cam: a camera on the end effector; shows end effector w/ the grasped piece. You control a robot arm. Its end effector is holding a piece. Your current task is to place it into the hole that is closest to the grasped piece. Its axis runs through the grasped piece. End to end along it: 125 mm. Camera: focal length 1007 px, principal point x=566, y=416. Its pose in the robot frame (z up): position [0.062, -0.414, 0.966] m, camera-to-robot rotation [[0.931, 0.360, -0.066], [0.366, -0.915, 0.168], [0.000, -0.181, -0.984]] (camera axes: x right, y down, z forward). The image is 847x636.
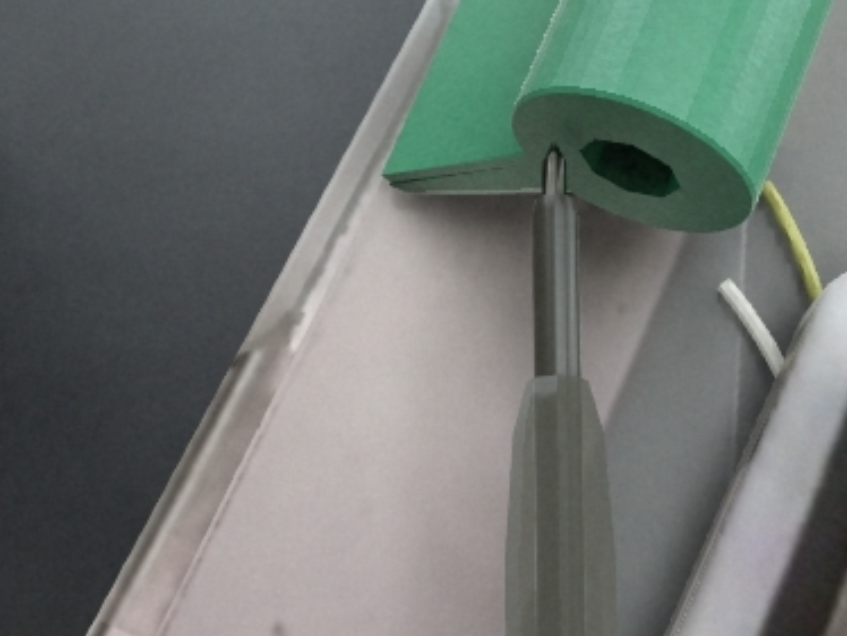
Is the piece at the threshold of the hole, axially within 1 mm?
yes
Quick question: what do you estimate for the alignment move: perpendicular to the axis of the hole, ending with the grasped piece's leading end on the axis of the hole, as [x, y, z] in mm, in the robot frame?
[9.8, 0.0, -1.6]
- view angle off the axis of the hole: 66°
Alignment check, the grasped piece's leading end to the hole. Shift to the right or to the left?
right
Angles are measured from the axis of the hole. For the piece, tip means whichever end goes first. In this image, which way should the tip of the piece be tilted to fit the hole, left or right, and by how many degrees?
Right, 22 degrees
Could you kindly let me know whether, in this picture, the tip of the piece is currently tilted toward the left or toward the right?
The tip is tilted toward the left.
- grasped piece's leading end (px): x=553, y=138
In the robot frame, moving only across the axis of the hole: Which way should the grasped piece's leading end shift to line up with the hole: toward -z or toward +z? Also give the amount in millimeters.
-z, 1.6 mm
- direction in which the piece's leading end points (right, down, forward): [-0.02, -0.98, 0.17]
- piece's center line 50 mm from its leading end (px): x=560, y=555
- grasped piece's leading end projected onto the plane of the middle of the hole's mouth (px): x=554, y=136
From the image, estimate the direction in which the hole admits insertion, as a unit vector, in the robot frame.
[0.00, 1.00, 0.00]
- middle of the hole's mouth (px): x=629, y=169
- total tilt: 22°
